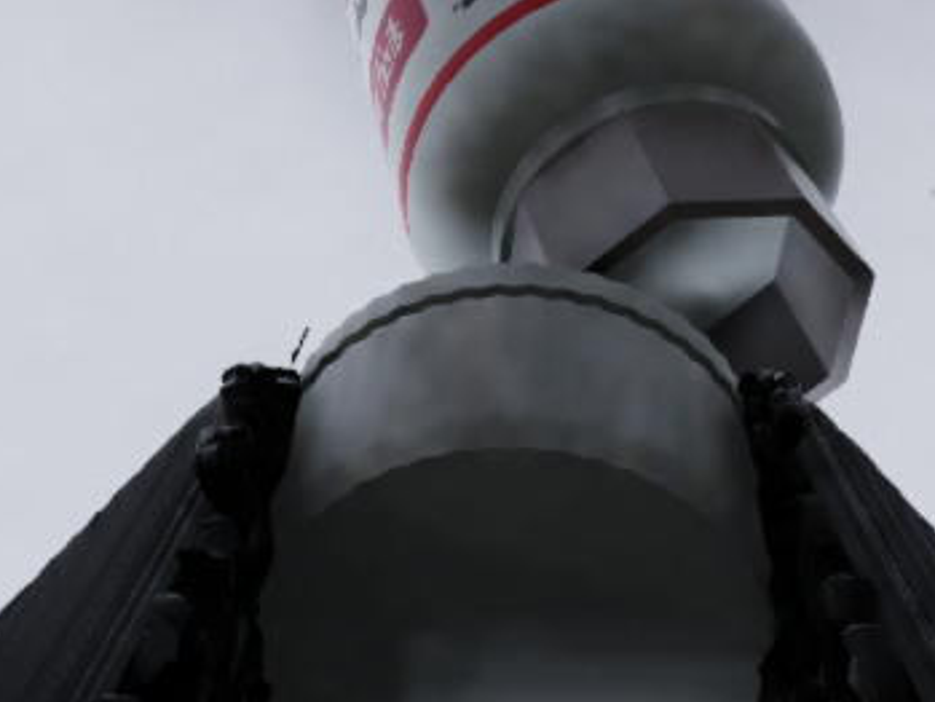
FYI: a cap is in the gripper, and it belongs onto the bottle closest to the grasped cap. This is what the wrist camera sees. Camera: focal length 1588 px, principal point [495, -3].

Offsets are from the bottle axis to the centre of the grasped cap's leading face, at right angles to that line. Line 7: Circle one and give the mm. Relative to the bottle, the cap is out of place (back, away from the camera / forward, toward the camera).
Forward, toward the camera, 5 mm
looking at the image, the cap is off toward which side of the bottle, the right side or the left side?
the left side
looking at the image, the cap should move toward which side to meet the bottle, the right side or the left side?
the right side
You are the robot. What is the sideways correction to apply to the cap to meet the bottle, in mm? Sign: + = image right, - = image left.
+15 mm
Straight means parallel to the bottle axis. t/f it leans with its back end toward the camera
true
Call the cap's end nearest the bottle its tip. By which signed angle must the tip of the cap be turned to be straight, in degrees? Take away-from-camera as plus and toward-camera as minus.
-9°
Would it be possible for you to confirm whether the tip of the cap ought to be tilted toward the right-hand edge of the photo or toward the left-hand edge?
It ought to be tilted toward the left-hand edge.
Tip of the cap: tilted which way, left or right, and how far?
11° to the right
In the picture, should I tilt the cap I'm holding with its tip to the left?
Yes
